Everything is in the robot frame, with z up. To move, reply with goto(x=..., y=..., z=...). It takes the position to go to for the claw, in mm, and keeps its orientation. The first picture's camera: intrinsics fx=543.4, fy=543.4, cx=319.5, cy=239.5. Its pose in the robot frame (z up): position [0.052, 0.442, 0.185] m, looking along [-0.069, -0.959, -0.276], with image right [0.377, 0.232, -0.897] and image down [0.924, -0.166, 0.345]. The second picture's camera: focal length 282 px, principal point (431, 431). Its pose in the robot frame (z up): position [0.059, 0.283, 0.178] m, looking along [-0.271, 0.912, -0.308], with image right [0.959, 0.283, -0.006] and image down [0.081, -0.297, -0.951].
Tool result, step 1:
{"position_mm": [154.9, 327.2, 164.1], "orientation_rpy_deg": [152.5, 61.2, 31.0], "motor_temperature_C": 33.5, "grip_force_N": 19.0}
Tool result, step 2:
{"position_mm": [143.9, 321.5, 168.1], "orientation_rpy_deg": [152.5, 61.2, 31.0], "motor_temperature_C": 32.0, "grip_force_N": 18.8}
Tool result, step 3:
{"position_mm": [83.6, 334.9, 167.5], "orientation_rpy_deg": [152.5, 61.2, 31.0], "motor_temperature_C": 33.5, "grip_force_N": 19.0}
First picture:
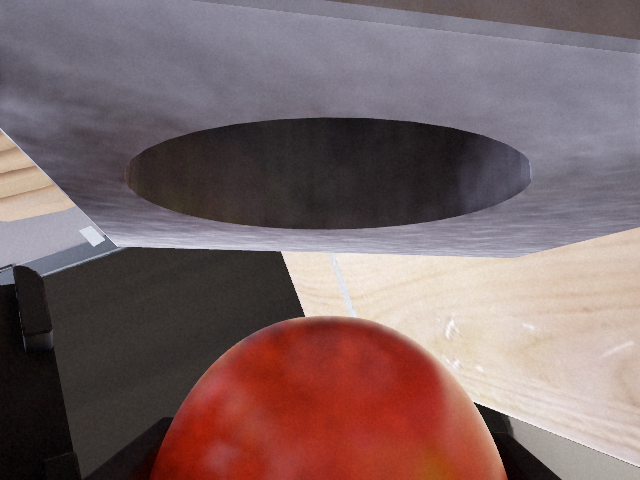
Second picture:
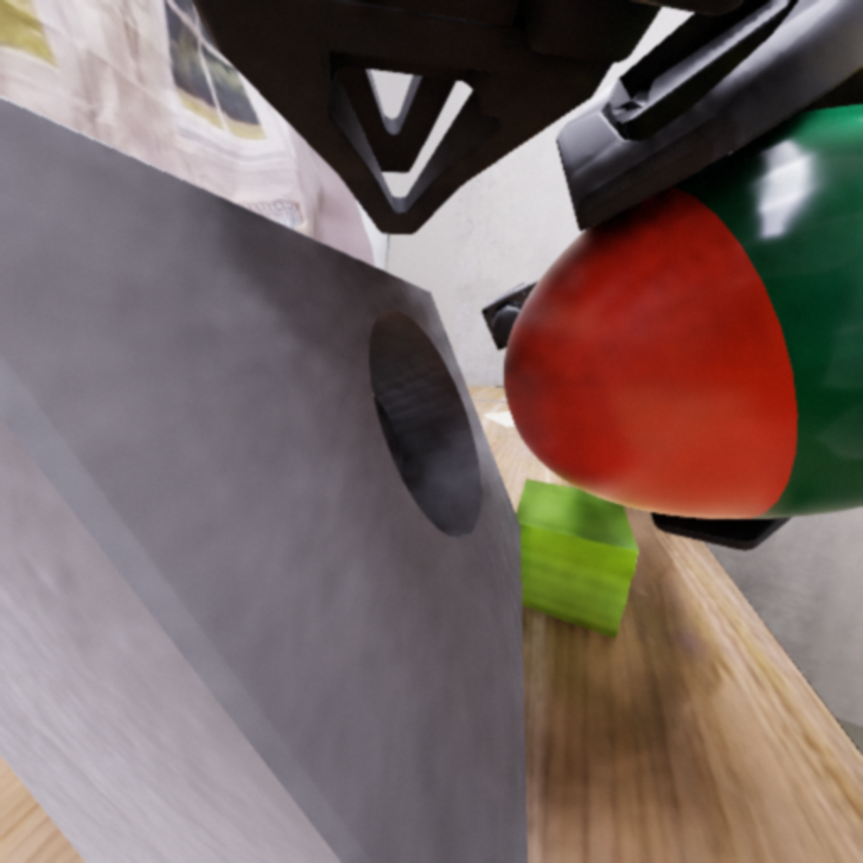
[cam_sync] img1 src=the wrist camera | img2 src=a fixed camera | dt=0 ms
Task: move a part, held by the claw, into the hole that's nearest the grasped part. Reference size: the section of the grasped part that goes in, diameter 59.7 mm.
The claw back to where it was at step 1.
goto(x=154.9, y=327.2, z=164.1)
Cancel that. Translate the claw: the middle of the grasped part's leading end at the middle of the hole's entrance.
goto(x=64.6, y=343.4, z=161.8)
